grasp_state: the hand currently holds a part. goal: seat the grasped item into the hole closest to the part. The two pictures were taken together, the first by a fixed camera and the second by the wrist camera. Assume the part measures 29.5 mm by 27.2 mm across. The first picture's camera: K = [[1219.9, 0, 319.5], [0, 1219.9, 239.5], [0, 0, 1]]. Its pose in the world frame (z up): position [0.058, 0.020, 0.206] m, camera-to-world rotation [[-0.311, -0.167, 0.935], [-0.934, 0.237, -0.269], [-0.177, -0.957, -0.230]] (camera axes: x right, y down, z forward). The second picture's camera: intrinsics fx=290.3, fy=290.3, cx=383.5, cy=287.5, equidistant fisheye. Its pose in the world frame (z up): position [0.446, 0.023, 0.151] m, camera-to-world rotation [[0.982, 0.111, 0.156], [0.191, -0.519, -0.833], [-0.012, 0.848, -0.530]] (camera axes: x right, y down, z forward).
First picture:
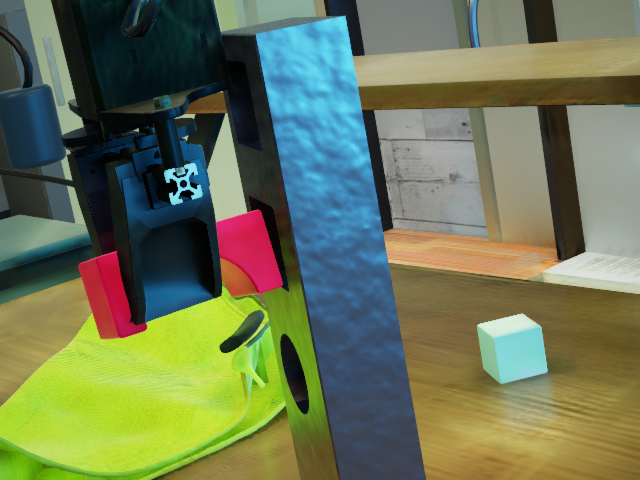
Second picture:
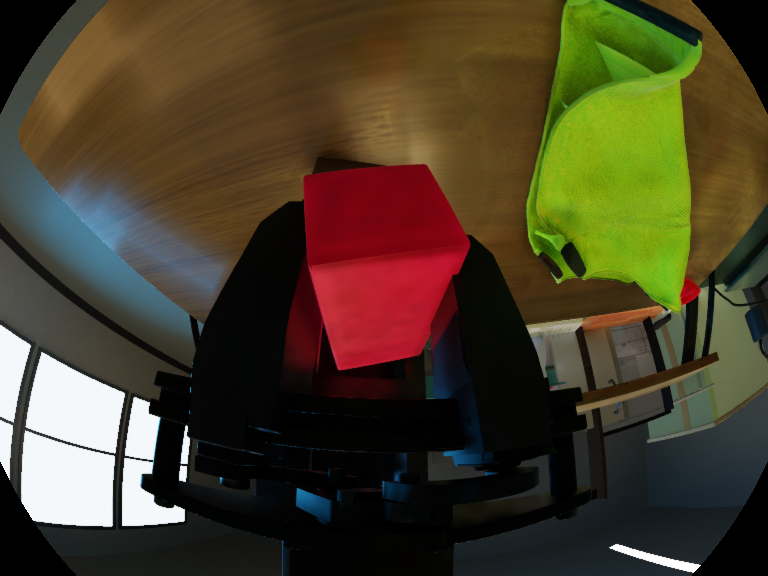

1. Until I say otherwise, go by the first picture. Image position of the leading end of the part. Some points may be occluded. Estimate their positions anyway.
(258, 250)

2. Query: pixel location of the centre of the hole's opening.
(268, 242)

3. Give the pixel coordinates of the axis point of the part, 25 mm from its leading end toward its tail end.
(192, 271)

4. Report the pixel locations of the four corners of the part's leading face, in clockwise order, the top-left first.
(233, 217), (261, 208), (284, 285), (255, 290)

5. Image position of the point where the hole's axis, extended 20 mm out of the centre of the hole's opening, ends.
(213, 256)

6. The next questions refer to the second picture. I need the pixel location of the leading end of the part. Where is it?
(372, 329)

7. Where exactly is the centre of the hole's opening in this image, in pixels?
(362, 338)

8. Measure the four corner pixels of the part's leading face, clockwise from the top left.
(327, 303), (402, 291), (421, 355), (338, 371)

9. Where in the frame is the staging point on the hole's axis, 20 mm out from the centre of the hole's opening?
(371, 314)

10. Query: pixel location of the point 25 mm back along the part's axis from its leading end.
(374, 292)

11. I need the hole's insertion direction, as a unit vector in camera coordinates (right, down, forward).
[-0.19, 0.52, 0.83]

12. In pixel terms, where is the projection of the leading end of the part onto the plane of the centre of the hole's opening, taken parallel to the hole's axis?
(370, 332)

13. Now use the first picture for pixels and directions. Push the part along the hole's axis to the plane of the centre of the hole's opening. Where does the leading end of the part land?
(267, 248)

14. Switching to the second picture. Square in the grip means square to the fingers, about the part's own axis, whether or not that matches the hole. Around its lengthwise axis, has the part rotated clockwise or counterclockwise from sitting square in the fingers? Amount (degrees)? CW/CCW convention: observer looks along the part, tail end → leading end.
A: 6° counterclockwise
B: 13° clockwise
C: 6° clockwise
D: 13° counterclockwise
D

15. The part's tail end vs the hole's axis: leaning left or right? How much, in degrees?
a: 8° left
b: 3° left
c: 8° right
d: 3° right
a

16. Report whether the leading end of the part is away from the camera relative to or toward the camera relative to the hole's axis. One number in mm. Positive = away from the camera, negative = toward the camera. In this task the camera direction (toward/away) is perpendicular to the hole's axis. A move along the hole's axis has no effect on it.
3

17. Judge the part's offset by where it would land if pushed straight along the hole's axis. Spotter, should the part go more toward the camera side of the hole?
Yes

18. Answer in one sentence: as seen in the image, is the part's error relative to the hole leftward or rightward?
Its error is rightward.

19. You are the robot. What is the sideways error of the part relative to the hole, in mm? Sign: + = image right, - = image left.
+2 mm

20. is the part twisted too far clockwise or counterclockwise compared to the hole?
counterclockwise

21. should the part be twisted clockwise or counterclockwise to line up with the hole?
clockwise

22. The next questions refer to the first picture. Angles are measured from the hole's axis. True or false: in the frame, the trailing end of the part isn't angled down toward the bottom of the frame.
False

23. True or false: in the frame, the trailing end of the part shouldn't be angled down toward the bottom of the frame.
True

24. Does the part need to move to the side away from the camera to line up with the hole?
No

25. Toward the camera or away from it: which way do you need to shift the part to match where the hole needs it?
Toward
